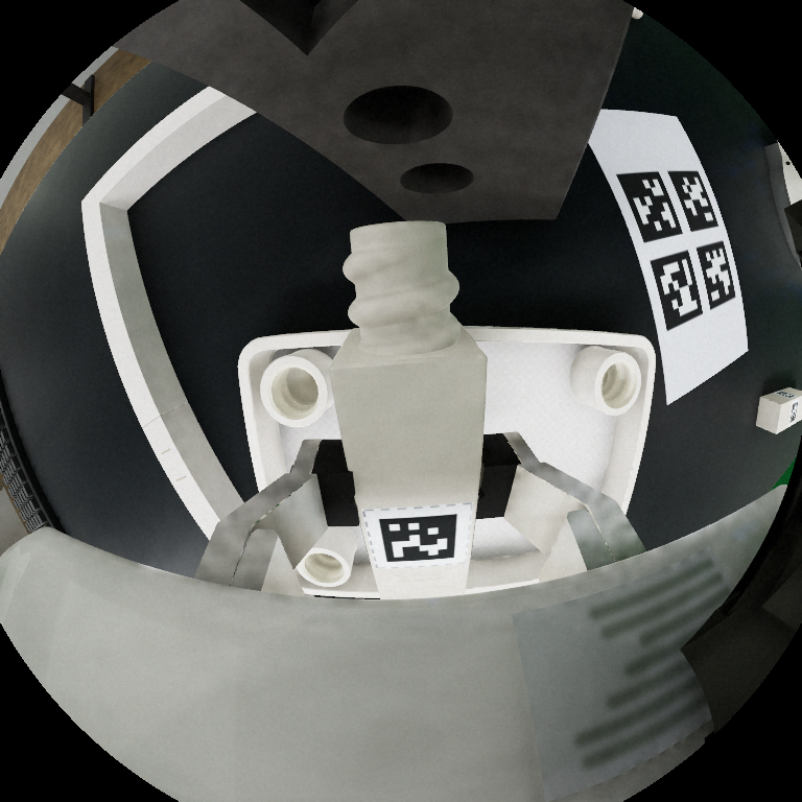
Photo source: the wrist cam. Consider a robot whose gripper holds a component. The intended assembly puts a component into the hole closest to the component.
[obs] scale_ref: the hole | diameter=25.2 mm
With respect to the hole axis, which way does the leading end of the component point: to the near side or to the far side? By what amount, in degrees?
near side, 13°

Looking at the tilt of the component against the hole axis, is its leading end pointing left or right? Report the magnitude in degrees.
left, 1°

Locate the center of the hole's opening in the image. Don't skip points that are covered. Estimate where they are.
(398, 118)

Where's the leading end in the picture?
(397, 225)

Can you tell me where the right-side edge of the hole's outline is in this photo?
(452, 118)

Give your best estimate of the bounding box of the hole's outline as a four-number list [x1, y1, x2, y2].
[343, 85, 452, 144]

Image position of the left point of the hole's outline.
(344, 123)

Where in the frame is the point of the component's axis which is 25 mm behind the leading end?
(406, 338)

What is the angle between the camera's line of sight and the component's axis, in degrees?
85°

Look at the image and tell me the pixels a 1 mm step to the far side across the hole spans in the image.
2.3

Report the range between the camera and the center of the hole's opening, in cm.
8.3 cm

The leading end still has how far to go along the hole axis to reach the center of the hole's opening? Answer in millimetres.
29.3 mm

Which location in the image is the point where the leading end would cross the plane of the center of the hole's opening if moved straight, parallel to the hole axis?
(390, 117)

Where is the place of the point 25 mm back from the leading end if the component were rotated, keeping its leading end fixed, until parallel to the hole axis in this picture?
(403, 342)

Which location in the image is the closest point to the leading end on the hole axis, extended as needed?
(405, 226)
